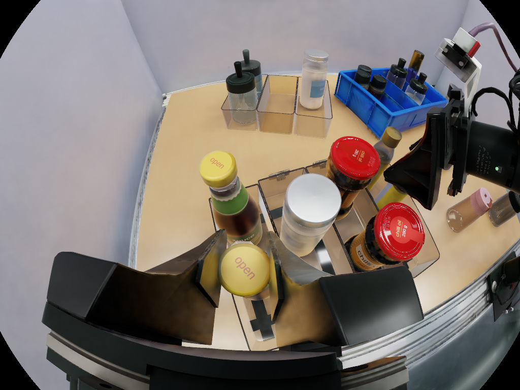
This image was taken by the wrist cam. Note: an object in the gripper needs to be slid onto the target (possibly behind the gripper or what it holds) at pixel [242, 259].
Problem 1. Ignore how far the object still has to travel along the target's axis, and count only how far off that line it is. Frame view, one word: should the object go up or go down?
up
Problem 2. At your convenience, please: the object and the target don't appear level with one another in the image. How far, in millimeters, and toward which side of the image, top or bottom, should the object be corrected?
Toward the top, 9 mm
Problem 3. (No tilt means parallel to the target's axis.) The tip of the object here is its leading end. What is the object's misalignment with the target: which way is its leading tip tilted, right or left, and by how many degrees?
Left, 5 degrees
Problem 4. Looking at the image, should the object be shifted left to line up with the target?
Yes
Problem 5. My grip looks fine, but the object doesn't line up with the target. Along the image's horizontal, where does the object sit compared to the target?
To the right of it.
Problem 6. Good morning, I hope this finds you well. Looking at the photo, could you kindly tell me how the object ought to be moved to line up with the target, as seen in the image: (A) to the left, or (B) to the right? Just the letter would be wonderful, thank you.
A
